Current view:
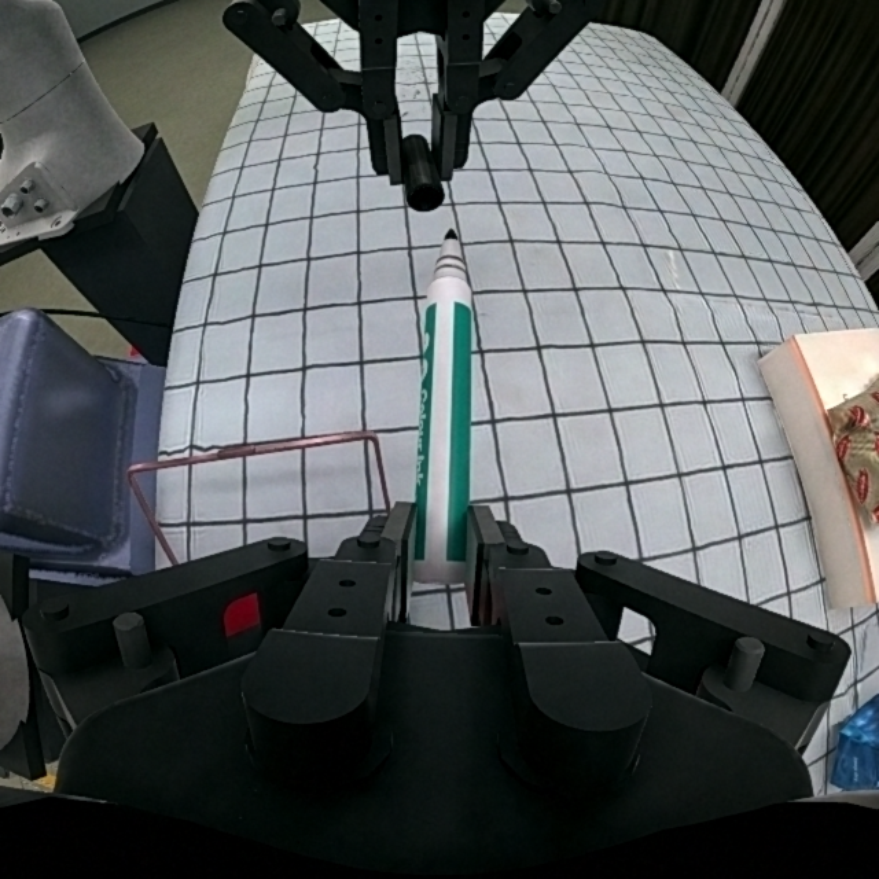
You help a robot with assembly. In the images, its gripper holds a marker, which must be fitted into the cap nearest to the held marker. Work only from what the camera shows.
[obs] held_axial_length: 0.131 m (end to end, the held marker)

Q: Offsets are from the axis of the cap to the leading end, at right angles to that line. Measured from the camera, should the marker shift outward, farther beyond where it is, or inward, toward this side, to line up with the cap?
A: Inward
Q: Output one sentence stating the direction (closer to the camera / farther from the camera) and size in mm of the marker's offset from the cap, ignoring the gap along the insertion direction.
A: The marker is 4.6 mm farther from the camera.
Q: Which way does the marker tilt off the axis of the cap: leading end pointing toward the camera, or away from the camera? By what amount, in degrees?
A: 1° toward
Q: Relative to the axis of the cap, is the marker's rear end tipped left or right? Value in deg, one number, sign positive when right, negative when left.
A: -11
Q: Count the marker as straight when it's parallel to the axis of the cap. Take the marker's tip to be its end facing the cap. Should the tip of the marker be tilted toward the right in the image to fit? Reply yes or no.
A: no
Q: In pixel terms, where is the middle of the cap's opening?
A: (425, 198)
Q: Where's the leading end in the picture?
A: (451, 229)
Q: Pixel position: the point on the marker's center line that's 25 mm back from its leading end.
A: (449, 278)
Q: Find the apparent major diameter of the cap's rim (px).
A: 31
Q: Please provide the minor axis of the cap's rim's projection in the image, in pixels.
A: 23
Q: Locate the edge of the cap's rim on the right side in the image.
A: (441, 195)
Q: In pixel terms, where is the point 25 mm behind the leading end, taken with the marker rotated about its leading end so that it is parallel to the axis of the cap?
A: (462, 275)
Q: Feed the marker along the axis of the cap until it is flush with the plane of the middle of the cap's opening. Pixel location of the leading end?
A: (444, 202)
